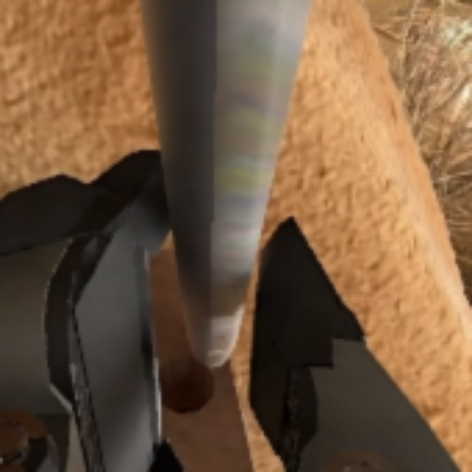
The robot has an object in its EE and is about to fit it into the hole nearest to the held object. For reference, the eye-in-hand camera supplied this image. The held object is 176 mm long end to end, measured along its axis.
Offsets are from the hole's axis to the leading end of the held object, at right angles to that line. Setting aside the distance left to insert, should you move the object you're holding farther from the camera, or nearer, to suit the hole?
Nearer
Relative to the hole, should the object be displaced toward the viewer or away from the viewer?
Toward the viewer
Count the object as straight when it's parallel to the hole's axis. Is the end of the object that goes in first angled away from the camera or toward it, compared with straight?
away
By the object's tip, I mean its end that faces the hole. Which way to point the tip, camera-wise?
Toward the camera.
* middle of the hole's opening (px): (183, 384)
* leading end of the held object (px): (211, 348)
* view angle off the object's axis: 9 degrees
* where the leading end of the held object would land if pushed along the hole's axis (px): (211, 355)
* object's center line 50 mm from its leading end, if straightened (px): (212, 237)
